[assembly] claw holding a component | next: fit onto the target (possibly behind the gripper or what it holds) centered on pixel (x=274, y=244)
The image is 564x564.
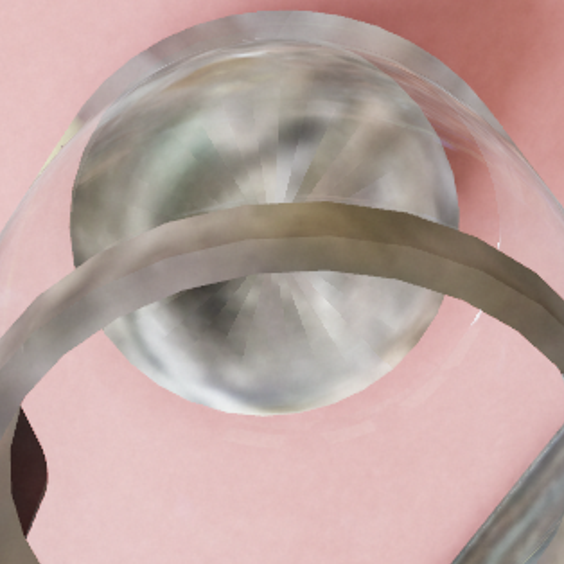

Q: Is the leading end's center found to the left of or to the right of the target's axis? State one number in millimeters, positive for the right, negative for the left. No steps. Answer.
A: +1.8
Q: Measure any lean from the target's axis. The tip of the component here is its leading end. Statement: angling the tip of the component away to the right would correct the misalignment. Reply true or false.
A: false
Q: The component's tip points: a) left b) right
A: b
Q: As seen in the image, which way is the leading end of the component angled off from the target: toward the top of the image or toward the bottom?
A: top
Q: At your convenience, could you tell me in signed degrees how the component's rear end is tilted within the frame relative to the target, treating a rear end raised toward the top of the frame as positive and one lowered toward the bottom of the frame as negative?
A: -13°
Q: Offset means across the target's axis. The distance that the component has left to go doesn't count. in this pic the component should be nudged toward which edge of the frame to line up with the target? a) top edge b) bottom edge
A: b
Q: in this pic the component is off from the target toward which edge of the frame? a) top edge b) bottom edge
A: a
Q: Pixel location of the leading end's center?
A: (290, 254)
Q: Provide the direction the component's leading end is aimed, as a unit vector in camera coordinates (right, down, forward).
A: [-0.09, -0.52, 0.85]
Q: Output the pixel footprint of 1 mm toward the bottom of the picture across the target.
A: 5.6
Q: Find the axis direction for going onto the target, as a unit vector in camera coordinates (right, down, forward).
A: [-0.15, -0.31, 0.94]
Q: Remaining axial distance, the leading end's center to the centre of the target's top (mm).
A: Unclear from nearly end-on: about 1 to 16 mm. A look from the side would settle it.
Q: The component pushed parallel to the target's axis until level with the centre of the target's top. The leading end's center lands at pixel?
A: (285, 239)
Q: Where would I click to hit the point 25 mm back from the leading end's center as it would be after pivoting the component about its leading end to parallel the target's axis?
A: (305, 295)
